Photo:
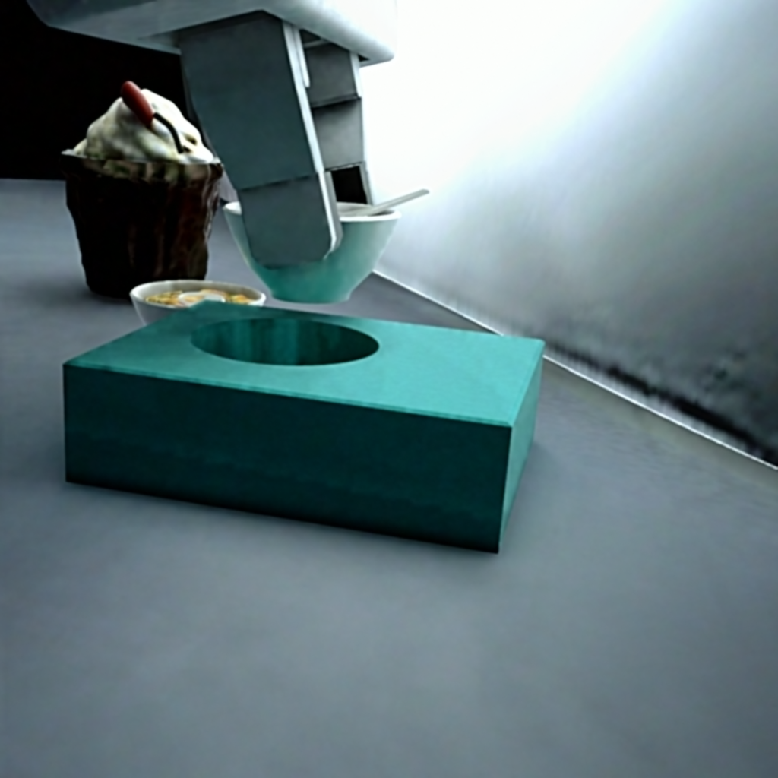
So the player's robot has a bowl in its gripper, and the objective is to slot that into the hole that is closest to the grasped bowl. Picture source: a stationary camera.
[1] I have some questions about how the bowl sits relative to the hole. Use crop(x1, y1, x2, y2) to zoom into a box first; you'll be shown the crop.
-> crop(120, 150, 500, 530)
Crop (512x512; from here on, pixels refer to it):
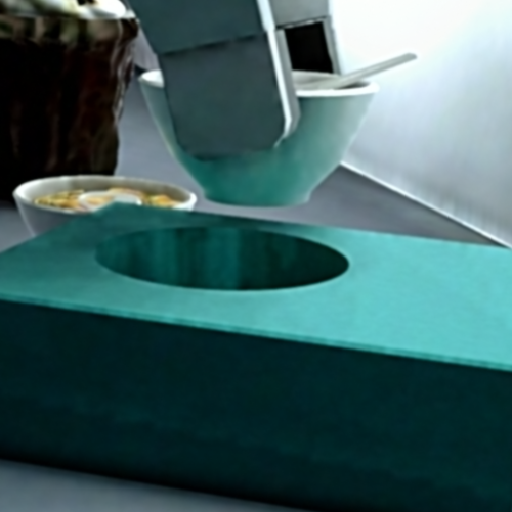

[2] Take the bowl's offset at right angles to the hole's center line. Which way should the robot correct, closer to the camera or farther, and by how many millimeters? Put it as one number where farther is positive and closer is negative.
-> -28 mm

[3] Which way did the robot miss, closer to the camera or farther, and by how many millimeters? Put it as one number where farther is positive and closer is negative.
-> +28 mm

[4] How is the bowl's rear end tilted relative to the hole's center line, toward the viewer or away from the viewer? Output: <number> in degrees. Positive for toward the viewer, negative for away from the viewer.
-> -1.4

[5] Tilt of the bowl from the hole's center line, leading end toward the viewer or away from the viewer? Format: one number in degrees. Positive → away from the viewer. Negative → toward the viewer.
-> -1.4

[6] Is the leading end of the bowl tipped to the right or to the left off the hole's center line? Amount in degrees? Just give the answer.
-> 1.4 degrees right

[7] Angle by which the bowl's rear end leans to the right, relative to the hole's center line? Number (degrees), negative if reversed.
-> -1.4
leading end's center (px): [256, 197]
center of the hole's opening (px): [222, 256]
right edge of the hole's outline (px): [349, 262]
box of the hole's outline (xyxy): [92, 227, 349, 291]
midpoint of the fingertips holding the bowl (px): [279, 136]
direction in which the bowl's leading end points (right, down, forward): [-0.04, 0.96, 0.27]
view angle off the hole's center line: 75.7 degrees
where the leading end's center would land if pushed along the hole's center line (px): [255, 221]
